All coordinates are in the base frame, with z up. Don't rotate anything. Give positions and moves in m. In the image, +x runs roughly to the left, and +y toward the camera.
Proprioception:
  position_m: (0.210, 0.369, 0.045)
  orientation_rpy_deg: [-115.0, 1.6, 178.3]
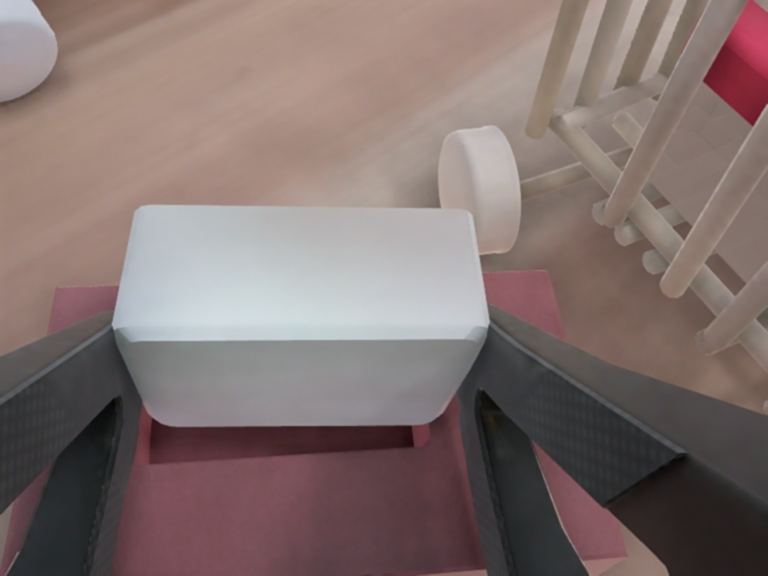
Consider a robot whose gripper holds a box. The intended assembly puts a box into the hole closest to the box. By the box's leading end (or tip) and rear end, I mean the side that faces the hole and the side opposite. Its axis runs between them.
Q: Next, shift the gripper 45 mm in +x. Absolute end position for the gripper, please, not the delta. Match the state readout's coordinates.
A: (0.255, 0.369, 0.045)
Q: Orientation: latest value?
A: [-115.0, 1.6, 178.3]
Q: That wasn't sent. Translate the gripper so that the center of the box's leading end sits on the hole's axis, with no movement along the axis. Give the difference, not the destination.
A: (0.004, 0.002, 0.000)
